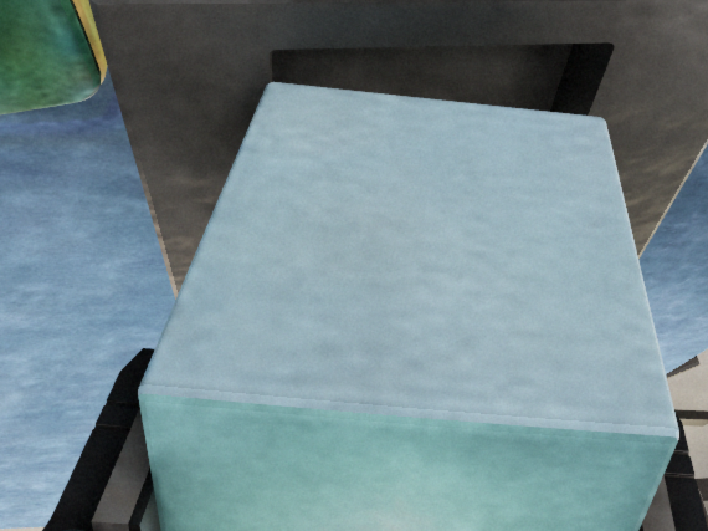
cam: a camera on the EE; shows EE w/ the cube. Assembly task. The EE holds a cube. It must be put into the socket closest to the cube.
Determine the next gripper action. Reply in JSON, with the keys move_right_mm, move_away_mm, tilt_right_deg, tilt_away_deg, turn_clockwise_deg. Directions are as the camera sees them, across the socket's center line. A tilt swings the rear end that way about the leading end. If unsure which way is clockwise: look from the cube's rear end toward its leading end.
{"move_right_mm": 4.6, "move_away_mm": 1.5, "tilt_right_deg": 9, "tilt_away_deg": 16, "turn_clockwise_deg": 0}

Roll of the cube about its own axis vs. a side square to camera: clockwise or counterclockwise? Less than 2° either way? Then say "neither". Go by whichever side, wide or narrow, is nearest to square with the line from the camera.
neither

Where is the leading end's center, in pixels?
(421,223)

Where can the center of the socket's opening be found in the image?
(431,153)

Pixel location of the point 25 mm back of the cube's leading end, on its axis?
(413,312)

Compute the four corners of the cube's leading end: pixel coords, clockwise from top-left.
(263,77), (606,114), (546,338), (268,314)

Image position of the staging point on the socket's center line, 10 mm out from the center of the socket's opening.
(436,187)

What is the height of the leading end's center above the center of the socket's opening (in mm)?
20.0

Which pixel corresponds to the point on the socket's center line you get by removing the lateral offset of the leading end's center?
(442,223)

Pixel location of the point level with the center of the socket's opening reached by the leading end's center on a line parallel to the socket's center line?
(412,153)

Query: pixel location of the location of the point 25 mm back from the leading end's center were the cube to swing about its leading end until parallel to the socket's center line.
(436,328)
